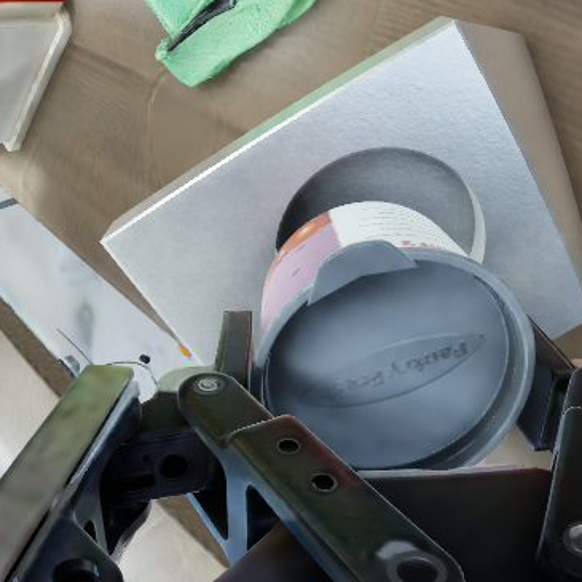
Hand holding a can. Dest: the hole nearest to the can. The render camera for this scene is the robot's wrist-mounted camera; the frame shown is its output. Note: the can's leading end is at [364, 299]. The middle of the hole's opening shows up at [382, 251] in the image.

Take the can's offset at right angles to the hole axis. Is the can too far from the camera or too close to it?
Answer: Too far from the camera, by 9.9 mm.
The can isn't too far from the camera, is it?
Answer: Yes, it is.
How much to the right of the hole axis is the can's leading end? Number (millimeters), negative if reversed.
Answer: -9.2
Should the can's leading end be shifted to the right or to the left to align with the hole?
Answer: Right
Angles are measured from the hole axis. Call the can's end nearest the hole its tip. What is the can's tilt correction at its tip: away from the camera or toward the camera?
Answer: The tip needs 4.0° toward the camera.
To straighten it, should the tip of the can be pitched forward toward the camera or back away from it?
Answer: The tip should be pitched forward toward the camera.
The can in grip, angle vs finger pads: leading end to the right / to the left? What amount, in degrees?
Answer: Left, 0.4°
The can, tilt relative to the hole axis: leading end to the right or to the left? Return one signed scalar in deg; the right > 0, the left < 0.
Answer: -3.2
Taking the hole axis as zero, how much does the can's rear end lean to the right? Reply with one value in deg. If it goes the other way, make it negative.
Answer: 3.2
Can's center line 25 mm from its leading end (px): [379, 337]
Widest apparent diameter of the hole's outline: 213 px
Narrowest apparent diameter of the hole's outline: 191 px
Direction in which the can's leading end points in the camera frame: [-0.03, -0.35, 0.94]
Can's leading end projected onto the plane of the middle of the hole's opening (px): [362, 287]
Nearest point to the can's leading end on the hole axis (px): [386, 262]
